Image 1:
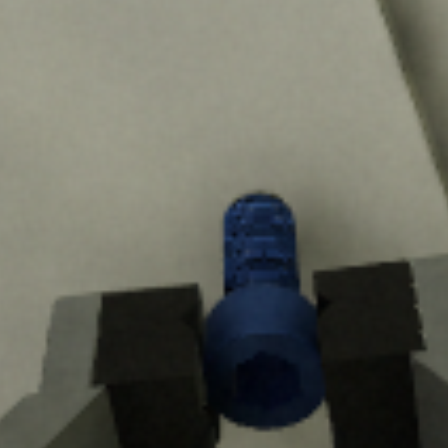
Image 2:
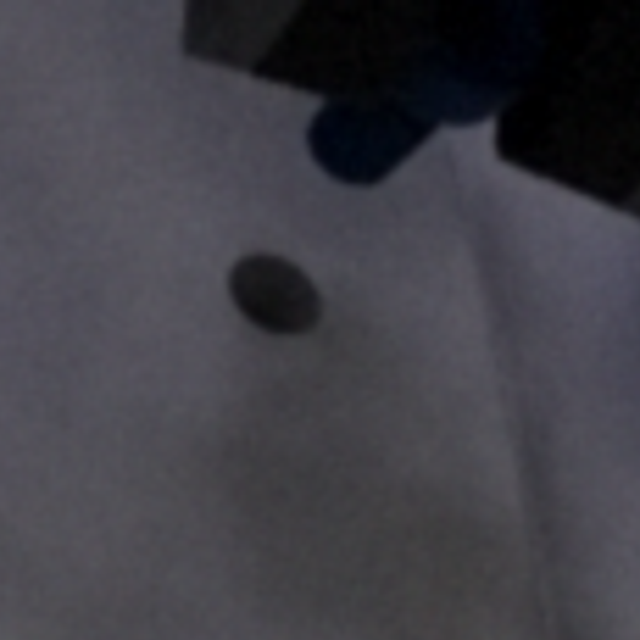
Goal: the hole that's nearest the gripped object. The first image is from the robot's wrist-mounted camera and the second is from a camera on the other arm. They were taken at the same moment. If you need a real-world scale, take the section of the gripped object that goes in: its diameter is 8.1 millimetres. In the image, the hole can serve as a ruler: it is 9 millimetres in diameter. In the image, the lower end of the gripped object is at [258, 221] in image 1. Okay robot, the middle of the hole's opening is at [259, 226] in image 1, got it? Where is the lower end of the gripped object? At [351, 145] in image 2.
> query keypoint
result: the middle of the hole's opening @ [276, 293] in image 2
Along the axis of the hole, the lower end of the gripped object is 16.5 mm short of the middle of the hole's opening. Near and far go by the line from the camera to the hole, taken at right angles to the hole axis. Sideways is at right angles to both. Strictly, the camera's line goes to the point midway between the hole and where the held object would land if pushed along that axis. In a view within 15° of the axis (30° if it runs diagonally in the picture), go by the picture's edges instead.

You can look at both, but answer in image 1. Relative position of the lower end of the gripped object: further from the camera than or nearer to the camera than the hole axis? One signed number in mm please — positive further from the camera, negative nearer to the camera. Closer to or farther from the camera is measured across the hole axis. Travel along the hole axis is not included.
-7.0
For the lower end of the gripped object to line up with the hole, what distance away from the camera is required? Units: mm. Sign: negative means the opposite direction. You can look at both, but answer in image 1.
7.0
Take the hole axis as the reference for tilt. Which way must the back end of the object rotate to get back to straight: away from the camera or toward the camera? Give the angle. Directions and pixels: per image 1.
Toward the camera, 13.7°
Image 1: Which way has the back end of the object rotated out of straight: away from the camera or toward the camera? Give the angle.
Away from the camera, 13.7°
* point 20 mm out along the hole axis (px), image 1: [261, 290]
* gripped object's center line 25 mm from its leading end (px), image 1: [265, 363]
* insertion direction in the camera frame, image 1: [0.06, -0.31, 0.95]
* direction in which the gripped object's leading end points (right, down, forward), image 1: [0.04, -0.52, 0.85]
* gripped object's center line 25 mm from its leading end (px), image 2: [458, 34]
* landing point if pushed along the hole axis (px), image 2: [286, 239]
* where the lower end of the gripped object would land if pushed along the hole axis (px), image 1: [257, 173]
